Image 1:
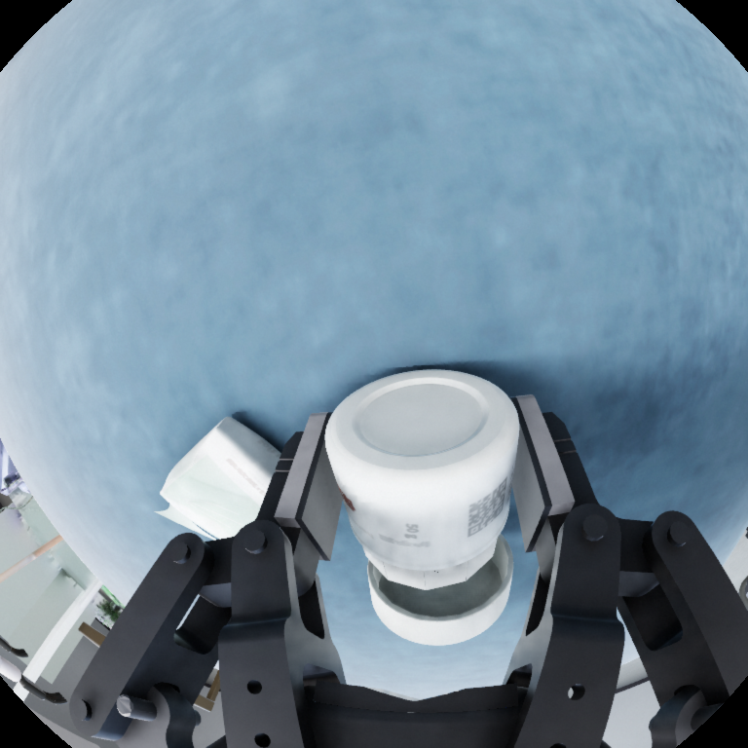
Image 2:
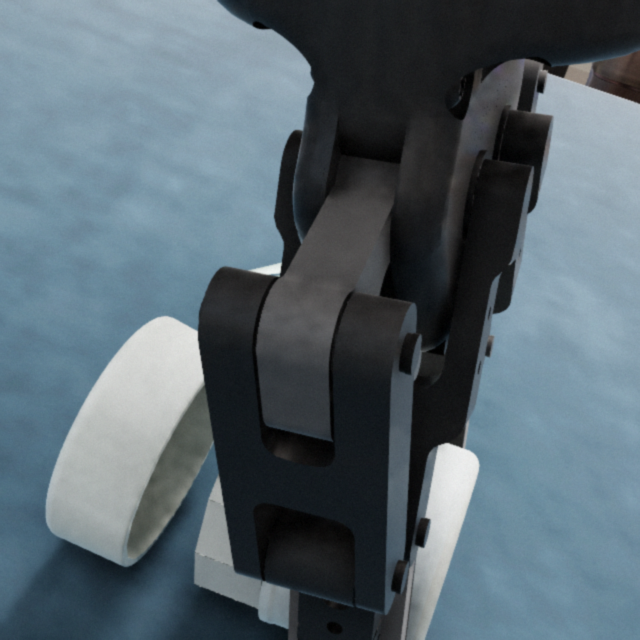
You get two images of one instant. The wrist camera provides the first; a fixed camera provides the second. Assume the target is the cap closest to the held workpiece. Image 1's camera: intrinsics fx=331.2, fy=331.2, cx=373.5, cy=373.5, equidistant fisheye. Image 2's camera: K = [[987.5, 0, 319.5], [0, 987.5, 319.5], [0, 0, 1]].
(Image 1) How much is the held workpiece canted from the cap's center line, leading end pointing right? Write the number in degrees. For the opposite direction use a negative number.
1.2

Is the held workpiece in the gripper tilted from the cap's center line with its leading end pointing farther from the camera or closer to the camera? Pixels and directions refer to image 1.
farther

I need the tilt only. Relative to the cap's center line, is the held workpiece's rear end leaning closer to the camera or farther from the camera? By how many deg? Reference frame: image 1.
8.0 deg closer

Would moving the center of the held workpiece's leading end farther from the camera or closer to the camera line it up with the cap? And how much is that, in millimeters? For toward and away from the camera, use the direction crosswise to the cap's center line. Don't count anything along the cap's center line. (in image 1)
3.6 mm closer

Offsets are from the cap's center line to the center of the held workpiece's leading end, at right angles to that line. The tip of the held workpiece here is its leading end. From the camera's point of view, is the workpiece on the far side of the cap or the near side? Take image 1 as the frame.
The far side
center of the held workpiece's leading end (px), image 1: (430, 529)
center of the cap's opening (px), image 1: (440, 559)
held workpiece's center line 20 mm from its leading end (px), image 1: (427, 490)
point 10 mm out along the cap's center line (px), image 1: (440, 542)
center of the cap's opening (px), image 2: (184, 458)
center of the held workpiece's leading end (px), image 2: (238, 487)
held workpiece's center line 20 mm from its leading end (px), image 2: (321, 517)
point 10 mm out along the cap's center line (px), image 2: (224, 478)
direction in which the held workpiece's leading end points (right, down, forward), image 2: [-0.93, -0.31, 0.18]
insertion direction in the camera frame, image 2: [-0.90, -0.43, 0.12]
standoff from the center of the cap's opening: 12.9 mm
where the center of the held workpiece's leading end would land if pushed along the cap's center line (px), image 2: (187, 461)
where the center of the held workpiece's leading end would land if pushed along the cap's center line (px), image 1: (431, 552)
